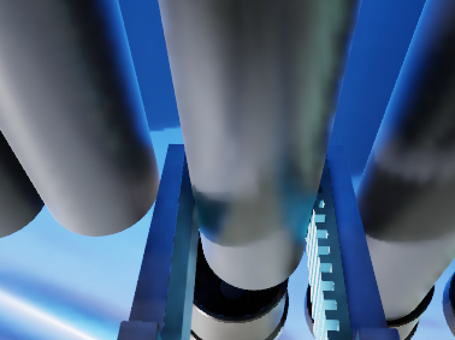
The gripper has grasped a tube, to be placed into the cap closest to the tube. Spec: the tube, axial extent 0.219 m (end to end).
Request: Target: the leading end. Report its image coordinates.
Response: [253, 240]

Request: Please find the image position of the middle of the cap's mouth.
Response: [233, 268]

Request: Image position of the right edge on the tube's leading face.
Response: [304, 244]

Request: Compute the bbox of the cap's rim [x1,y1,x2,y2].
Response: [185, 225, 281, 315]

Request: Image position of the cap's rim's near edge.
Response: [230, 316]

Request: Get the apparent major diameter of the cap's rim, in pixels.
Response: 98 px

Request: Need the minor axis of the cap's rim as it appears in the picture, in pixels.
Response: 90 px

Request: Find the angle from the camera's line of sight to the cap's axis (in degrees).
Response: 21.7°

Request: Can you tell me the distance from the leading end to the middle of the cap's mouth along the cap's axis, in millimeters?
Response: 14.4 mm

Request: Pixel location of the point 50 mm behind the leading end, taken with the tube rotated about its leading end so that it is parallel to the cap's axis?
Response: [263, 126]

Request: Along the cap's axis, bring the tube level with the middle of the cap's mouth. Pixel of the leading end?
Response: [251, 263]

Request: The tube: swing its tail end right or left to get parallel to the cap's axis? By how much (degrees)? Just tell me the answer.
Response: Right, 1.5°

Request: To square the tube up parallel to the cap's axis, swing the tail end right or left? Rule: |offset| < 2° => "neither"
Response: neither

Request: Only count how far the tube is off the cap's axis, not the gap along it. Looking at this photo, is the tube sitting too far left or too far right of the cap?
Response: It's sitting too far right.

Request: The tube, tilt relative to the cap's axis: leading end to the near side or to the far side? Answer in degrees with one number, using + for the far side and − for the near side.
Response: 4.3

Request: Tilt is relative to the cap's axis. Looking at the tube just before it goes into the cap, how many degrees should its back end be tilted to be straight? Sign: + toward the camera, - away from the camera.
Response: -4.3°

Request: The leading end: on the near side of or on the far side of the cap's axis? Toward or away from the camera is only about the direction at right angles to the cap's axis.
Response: Far side

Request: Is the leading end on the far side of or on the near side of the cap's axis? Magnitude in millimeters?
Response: Far side, 1.9 mm
